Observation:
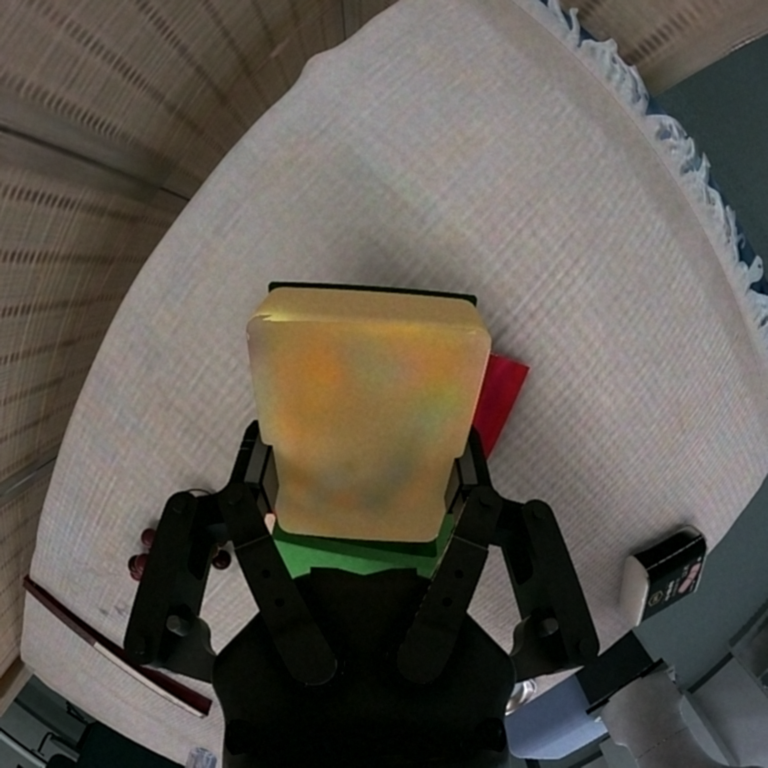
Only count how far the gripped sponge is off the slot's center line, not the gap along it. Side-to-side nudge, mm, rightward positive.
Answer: 7.6 mm
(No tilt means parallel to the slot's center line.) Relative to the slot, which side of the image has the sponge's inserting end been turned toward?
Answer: Right
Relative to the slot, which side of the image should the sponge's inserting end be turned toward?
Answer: Left
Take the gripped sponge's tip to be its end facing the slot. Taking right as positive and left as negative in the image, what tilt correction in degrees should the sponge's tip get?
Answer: -13°
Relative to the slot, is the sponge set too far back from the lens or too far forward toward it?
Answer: Too far forward toward the lens, 14.2 mm.
